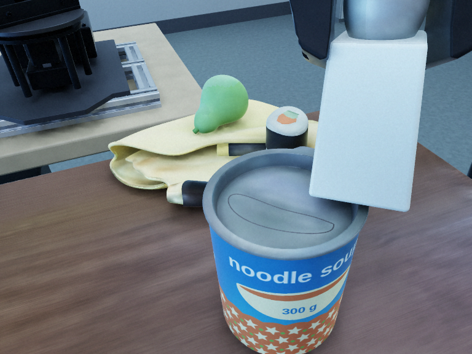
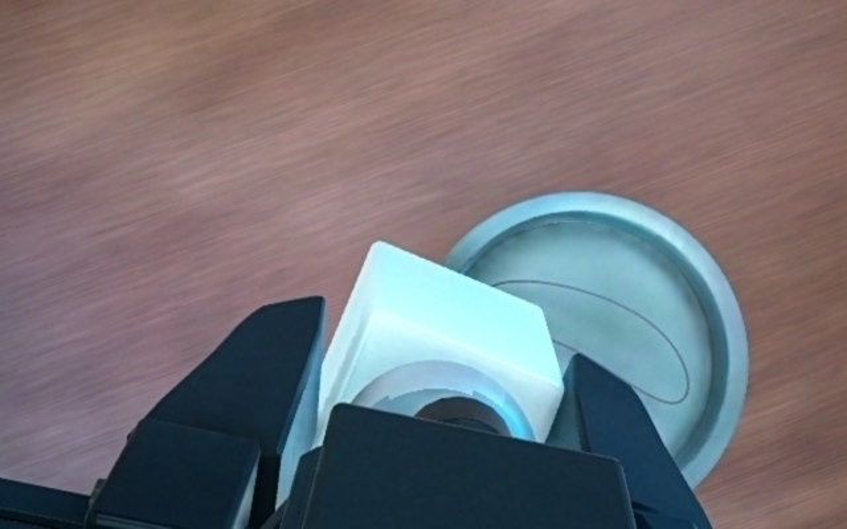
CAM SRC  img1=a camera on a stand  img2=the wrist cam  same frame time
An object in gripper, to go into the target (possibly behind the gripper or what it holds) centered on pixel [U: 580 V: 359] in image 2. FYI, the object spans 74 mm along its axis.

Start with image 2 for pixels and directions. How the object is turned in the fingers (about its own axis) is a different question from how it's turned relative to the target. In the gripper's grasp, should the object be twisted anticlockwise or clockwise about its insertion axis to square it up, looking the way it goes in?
Anticlockwise

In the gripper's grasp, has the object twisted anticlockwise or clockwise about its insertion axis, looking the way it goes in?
Clockwise

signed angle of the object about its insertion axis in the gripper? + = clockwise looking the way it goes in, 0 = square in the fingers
+10.5°

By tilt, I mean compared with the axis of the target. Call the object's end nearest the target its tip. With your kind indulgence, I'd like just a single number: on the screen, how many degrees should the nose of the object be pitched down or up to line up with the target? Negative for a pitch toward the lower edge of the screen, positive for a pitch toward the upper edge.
-9.8°

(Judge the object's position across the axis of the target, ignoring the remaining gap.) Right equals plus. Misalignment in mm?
-31.0 mm

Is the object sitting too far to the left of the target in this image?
Yes
